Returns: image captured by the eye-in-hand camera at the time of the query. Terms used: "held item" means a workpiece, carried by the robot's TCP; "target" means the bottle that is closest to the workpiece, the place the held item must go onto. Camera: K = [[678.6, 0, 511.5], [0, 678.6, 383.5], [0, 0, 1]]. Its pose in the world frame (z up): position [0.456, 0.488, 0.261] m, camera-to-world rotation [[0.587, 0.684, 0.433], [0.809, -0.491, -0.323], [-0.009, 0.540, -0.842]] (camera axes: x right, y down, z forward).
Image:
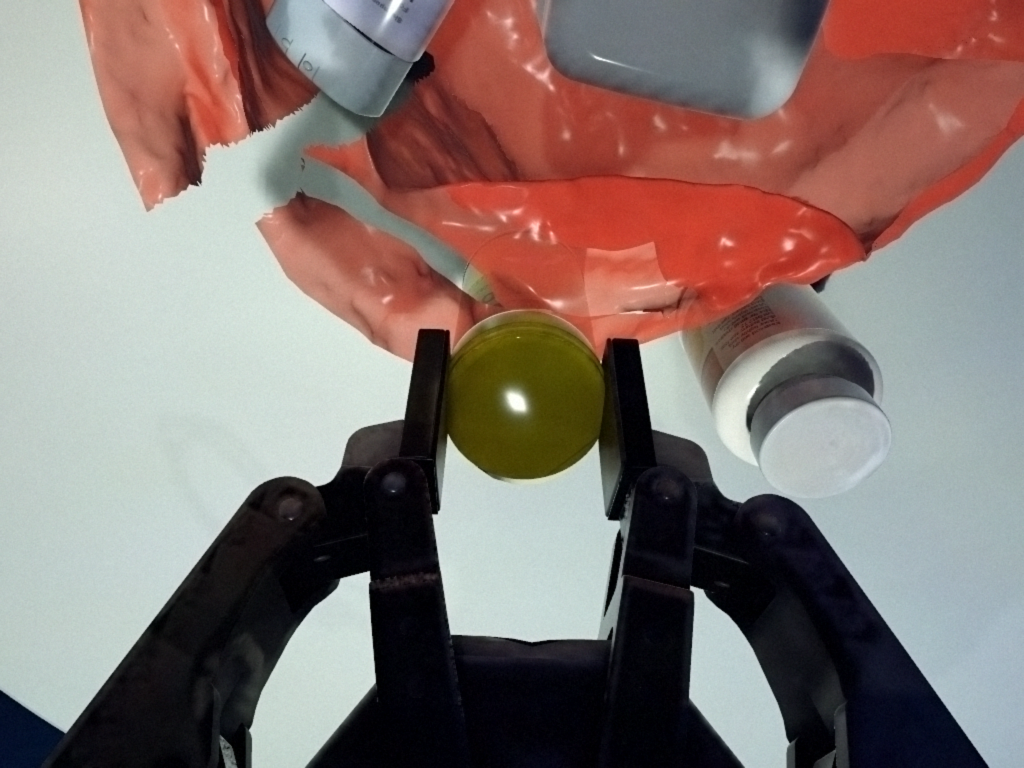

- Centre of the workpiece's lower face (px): (523,383)
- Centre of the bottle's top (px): (525,437)
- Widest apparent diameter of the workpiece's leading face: 156 px
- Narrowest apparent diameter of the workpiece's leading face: 141 px
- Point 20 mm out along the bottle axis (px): (525,483)
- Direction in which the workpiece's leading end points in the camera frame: [-0.01, -0.42, 0.91]
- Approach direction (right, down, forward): [0.01, -0.54, 0.84]
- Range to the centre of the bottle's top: 19.4 cm
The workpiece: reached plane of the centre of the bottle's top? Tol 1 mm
No
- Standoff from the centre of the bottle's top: 9.4 mm
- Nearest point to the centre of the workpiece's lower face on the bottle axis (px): (525,457)
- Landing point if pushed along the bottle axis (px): (523,364)
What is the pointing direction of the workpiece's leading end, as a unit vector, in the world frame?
[0.10, -0.10, -0.99]
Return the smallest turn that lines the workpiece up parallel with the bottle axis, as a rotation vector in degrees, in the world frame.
[6, 6, 0]
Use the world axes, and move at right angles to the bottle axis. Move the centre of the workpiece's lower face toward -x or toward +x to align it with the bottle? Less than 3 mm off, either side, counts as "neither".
+x
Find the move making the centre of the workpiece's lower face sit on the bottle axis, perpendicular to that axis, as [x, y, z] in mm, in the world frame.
[19.9, -13.4, 0.0]
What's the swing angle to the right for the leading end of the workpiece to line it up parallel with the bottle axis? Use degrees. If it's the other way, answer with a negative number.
1
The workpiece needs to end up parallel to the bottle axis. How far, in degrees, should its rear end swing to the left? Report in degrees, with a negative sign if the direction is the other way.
1
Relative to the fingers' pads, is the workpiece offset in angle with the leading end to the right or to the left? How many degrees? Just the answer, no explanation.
0 degrees
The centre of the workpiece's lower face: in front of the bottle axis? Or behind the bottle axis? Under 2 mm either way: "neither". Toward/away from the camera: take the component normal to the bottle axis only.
In front
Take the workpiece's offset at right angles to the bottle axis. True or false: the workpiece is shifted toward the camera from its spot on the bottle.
True
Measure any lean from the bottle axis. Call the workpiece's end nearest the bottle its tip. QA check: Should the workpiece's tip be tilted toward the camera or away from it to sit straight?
The tip should be tilted 8° toward the camera.
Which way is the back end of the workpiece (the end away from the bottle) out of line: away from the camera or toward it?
Toward it
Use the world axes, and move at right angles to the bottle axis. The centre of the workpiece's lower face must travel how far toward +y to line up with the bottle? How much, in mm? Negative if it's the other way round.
-13.4
